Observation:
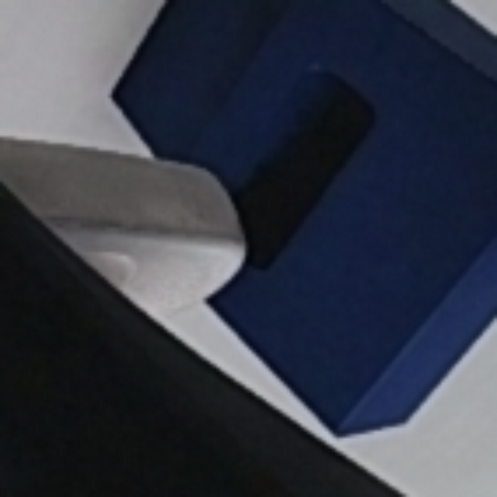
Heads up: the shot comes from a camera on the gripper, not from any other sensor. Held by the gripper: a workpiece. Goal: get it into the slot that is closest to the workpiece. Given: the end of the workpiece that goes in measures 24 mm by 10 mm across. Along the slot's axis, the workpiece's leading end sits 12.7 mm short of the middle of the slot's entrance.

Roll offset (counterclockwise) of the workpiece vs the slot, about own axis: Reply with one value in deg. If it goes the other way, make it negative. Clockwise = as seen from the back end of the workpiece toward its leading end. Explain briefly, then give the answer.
Across its leading end, its midline runs from (181, 224) to (213, 298)
Matched to the slot, that would run from (172, 233) to (223, 289)
So it's rolled about 20° clockwise
=> -20
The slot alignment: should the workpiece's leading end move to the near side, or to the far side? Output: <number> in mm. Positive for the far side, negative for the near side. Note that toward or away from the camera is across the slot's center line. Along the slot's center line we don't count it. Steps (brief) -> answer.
Leading end at (197, 260), slot at (286, 169)
Gap along the axis ≈ 12.7 mm
Pushed straight in, it lands at (261, 258)
Its miss has a component of 27.0 px to the far side
Scale that way ≈ 7.34 px/mm
Offset = 27.0 / 7.34 = 3.7 mm
=> -3.7
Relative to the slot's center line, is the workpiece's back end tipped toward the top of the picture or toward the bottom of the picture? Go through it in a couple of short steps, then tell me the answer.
Leading end at (197, 260)
10 mm back along its center line: (137, 255)
If it were straight, that would be at (141, 262)
The difference has a component of 7.4 px toward the top of the picture
At about 9.13 px/mm, that's 7.4 / 9.13 = 0.8 mm
Its back end leans asin(0.8 / 10) = 5° that way, so its leading end points toward the bottom of the picture
=> up
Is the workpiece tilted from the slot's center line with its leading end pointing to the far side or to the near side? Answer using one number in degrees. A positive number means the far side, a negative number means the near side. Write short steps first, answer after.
If it were straight, the workpiece would be seen about 36° from end-on
It's seen about 39° from end-on
Its back end leans 39 - 36 = 3° to the far side, so its leading end points to the near side
=> -3
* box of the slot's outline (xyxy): [202, 57, 383, 278]
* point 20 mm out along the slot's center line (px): (183, 165)
